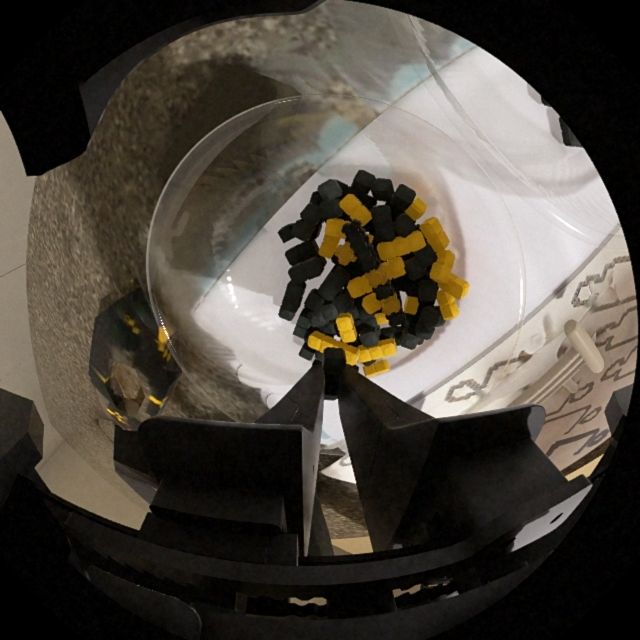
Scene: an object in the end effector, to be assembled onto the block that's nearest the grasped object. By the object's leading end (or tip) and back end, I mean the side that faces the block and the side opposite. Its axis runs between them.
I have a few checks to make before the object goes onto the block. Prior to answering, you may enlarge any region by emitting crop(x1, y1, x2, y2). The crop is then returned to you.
crop(270, 280, 390, 400)
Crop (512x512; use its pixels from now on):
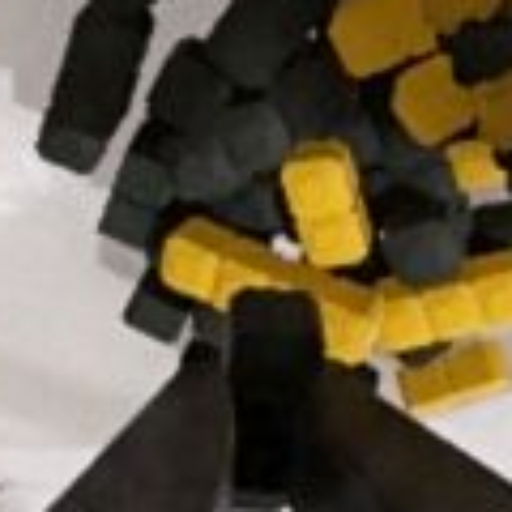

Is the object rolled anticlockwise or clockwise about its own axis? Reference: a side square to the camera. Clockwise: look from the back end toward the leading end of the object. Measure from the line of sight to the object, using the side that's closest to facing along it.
Clockwise

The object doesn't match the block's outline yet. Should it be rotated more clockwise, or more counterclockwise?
It should be rotated more counterclockwise.

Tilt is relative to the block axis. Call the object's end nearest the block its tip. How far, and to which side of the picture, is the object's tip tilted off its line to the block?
15° to the left

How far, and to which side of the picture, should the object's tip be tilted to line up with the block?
15° to the right

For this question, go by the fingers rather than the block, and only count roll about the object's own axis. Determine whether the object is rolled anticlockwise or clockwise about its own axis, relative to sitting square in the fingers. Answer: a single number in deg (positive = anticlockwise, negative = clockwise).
-5
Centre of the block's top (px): (323, 218)
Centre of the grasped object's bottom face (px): (257, 383)
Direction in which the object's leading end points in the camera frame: [-0.04, -0.51, 0.86]
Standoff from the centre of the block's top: 31 mm
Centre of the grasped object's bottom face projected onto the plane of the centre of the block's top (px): (307, 220)
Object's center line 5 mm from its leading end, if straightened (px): (247, 416)
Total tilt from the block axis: 15°
